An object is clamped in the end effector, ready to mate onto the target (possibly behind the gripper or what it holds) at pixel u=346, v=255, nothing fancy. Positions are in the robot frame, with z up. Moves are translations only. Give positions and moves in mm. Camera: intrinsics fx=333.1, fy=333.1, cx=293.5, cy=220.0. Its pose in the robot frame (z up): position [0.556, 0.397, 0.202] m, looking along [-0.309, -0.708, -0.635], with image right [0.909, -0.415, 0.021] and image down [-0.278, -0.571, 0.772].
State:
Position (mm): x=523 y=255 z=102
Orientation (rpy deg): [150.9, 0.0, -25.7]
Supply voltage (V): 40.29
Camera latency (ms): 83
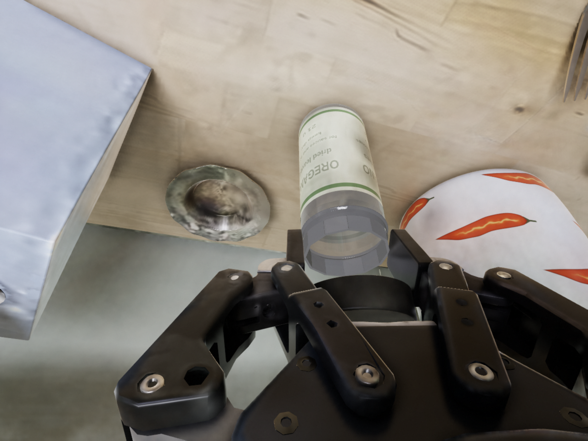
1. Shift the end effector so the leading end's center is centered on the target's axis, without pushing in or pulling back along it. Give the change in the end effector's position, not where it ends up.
x=-2 y=-6 z=0
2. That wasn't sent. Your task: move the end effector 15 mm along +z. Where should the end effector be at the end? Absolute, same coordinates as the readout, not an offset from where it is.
x=523 y=255 z=117
